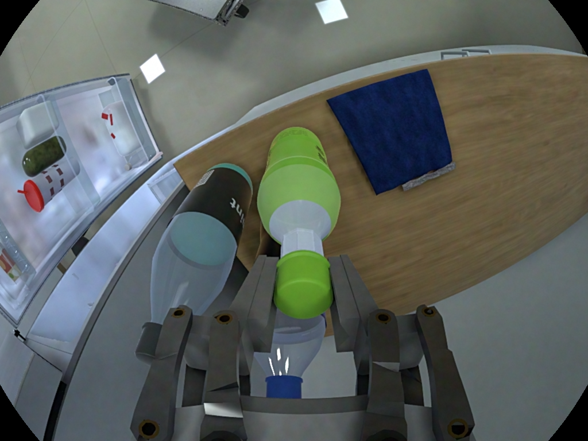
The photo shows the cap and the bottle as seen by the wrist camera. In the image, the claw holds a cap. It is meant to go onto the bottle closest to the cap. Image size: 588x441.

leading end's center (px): (303, 273)
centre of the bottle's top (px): (302, 264)
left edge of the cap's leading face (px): (274, 274)
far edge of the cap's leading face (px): (304, 294)
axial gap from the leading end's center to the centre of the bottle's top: 8 mm
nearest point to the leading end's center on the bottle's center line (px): (302, 274)
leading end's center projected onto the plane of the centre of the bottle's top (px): (302, 264)
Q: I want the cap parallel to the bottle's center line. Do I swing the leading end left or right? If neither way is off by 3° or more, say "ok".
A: ok
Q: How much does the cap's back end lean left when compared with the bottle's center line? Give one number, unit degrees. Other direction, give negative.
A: 1
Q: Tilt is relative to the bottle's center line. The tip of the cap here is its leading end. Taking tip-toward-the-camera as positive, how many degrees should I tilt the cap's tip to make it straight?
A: 10 degrees
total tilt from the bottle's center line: 10°
